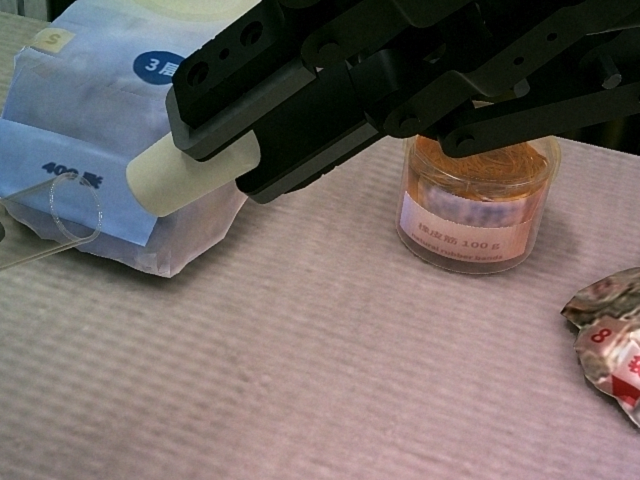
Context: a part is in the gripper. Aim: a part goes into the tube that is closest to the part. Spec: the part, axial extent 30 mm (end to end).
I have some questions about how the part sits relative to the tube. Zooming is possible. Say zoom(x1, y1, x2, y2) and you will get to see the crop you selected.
zoom(0, 60, 300, 360)
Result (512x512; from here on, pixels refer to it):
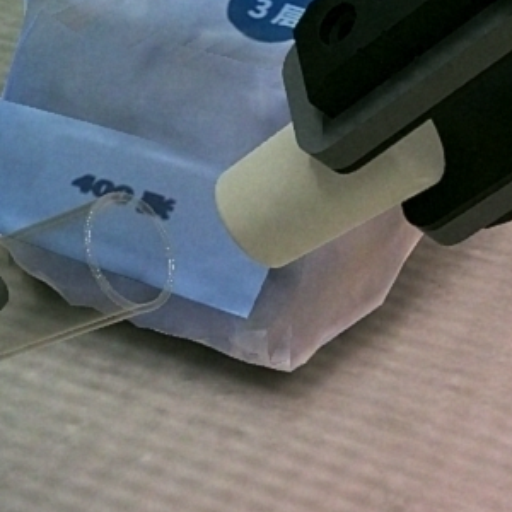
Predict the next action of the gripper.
Swing the part's tail end 11 degrees toward the bottom of the picture and 9 degrees to the near side, pivoting on its leading end. Shift the part 2.0 mm toward the top of the picture and 13.8 mm to the far side. Then guide it straight in.
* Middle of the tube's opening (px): (133, 251)
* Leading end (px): (249, 222)
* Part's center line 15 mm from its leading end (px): (326, 173)
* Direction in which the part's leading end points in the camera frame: [-0.81, 0.46, 0.37]
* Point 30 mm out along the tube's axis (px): (273, 199)
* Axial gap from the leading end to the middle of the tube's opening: 34.4 mm
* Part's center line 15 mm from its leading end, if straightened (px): (327, 193)
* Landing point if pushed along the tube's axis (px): (83, 282)
